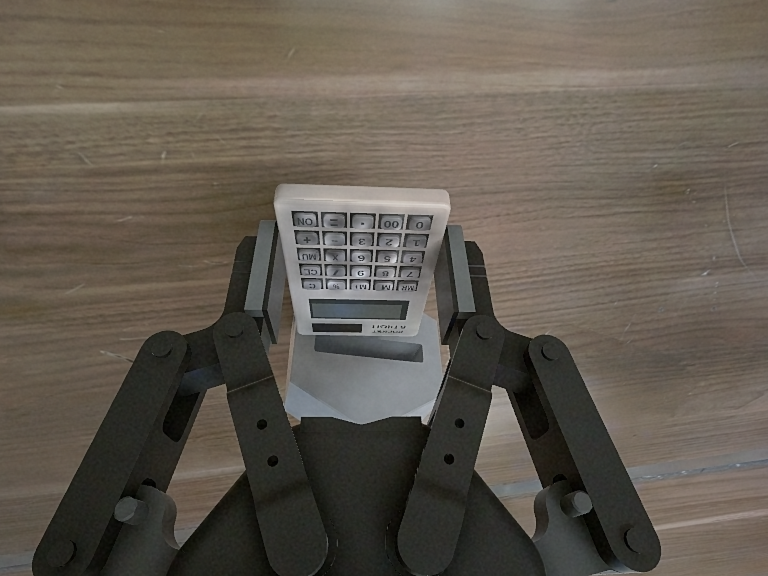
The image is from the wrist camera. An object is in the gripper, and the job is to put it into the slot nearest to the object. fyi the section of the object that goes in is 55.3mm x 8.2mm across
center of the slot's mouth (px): (370, 347)
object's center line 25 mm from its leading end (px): (359, 300)
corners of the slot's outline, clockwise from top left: (315, 332), (422, 344), (423, 363), (313, 351)
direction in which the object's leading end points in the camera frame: [-0.07, 0.56, 0.83]
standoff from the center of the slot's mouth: 27.0 mm
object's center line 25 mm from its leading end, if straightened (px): (370, 298)
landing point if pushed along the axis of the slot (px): (347, 355)
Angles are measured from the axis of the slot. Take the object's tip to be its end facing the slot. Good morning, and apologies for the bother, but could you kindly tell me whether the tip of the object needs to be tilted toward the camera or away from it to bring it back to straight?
Toward
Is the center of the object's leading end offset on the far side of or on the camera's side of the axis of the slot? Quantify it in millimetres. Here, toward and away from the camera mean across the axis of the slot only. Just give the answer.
10.1 mm to the camera's side
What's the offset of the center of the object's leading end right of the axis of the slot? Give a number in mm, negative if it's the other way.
-9.3
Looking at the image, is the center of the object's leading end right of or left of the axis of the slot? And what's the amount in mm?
9.3 mm left
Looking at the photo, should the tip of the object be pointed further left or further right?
It should be pointed further left.
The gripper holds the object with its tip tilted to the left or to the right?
The tip is tilted to the right.
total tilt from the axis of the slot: 11 degrees
